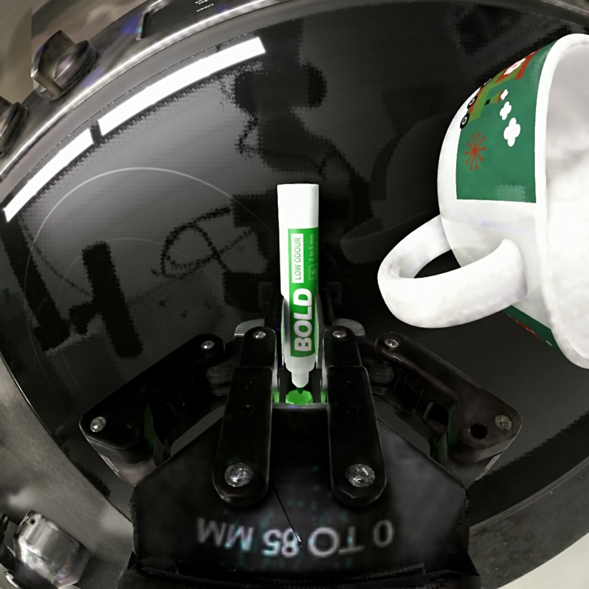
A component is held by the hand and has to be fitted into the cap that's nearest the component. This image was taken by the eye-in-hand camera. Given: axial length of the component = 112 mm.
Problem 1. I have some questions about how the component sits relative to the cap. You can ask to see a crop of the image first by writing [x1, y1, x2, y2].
[260, 330, 360, 430]
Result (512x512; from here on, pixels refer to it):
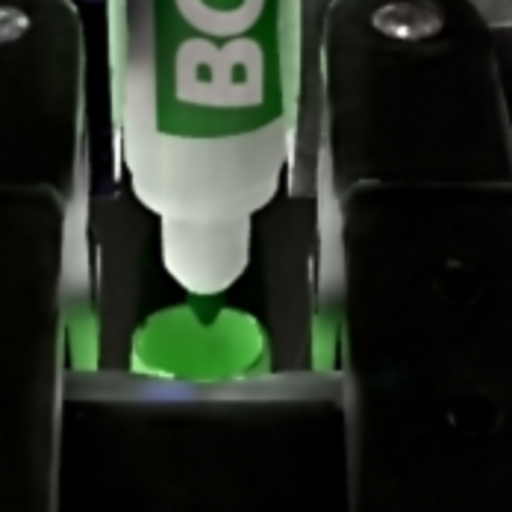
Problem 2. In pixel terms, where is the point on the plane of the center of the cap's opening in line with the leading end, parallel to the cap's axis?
(206, 327)
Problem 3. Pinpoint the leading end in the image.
(206, 322)
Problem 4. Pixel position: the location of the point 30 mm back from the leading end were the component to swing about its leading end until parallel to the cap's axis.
(206, 90)
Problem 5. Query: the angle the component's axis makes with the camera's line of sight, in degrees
52°
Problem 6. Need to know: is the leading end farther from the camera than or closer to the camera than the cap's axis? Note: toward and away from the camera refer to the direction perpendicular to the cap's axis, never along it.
farther
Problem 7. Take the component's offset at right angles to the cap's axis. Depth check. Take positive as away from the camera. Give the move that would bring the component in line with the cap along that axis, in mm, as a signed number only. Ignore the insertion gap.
-2.6
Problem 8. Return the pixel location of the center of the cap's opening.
(200, 341)
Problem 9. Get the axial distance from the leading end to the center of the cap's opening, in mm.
0.8 mm
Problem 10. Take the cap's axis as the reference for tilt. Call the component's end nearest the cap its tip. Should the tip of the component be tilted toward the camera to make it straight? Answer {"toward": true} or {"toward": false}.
{"toward": true}
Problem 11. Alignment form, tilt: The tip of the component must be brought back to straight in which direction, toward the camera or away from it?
The tip must be brought back 2° toward the camera.
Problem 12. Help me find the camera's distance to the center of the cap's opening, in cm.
17.0 cm
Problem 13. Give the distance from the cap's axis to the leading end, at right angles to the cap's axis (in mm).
2.7 mm
